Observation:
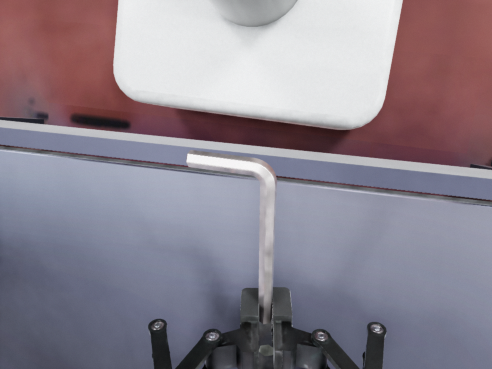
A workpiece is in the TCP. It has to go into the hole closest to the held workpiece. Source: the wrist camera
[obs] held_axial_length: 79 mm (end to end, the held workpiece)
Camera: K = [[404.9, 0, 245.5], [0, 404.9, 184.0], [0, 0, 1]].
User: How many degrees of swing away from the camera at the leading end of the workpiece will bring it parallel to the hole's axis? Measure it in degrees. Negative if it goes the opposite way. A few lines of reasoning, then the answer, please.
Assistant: Leading end at (265, 319)
50 mm back along its center line: (267, 229)
If it were straight, that would be at (275, 216)
The difference has a component of 11.5 px toward the camera
At about 1.12 px/mm, that's 11.5 / 1.12 = 10.3 mm
Its tail end leans asin(10.3 / 50) = 12° that way, so its leading end points away from the camera
Final answer: -12
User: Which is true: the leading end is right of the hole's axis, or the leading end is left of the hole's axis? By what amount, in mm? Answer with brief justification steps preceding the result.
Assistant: Leading end at (265, 319), hole at (266, 350)
Gap along the axis ≈ 12.7 mm
Pushed straight in, it lands at (262, 342)
Its miss has a component of 4.9 px left
Scale that way ≈ 2.26 px/mm
Offset = 4.9 / 2.26 = 2.2 mm
Final answer: 2.2 mm left
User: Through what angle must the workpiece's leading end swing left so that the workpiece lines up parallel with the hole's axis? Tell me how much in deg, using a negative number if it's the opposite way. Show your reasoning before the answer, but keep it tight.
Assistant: Leading end at (265, 319)
50 mm back along its center line: (267, 229)
If it were straight, that would be at (275, 216)
The difference has a component of 6.5 px left
At about 2.6 px/mm, that's 6.5 / 2.6 = 2.5 mm
Its tail end leans asin(2.5 / 50) = 3° that way, so its leading end points right
Final answer: 3
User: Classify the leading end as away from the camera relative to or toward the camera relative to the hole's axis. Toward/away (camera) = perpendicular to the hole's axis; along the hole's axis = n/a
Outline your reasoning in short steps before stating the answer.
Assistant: Leading end at (265, 319), hole at (266, 350)
Gap along the axis ≈ 12.7 mm
Pushed straight in, it lands at (262, 342)
Its miss has a component of 7.3 px away from the camera
Scale that way ≈ 1.61 px/mm
Offset = 7.3 / 1.61 = 4.5 mm
Final answer: Away
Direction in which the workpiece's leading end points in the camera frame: [0.01, 0.85, 0.53]
